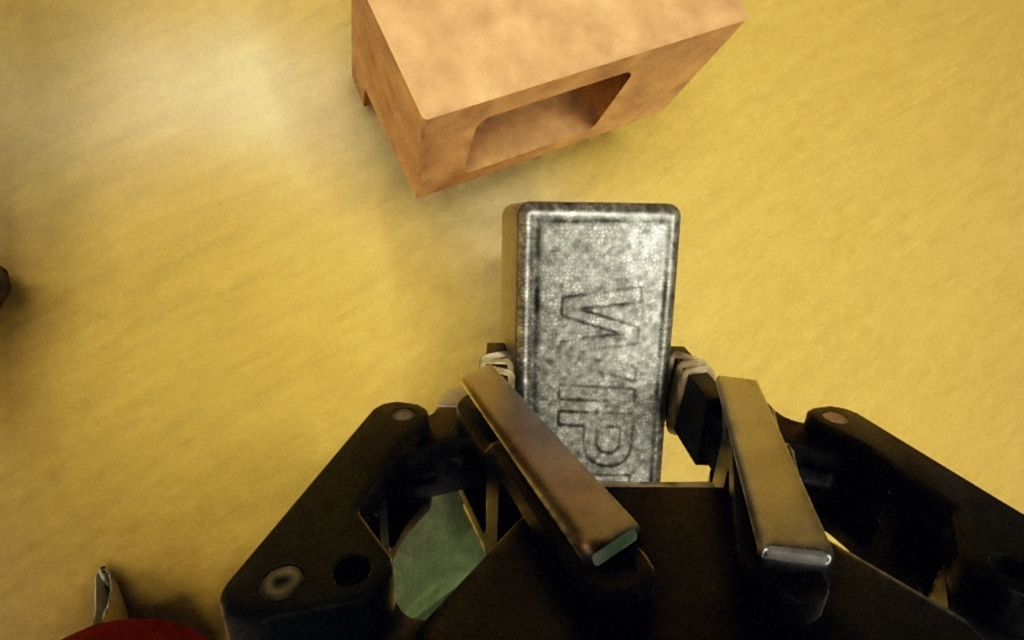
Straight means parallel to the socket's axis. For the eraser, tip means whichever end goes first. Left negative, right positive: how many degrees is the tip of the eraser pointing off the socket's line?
27.7°

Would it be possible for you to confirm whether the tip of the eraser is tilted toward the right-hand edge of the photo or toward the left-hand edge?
It is tilted toward the right-hand edge.

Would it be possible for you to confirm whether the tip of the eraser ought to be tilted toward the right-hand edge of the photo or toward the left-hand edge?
It ought to be tilted toward the left-hand edge.

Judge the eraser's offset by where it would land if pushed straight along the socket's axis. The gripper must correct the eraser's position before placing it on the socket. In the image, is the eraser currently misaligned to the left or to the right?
To the right

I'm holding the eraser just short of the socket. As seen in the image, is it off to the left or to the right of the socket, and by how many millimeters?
To the right, 1.7 mm

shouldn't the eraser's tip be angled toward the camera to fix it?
no

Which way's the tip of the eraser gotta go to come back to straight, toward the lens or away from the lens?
Away

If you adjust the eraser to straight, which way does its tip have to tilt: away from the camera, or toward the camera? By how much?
Away from the camera, 9.0 degrees
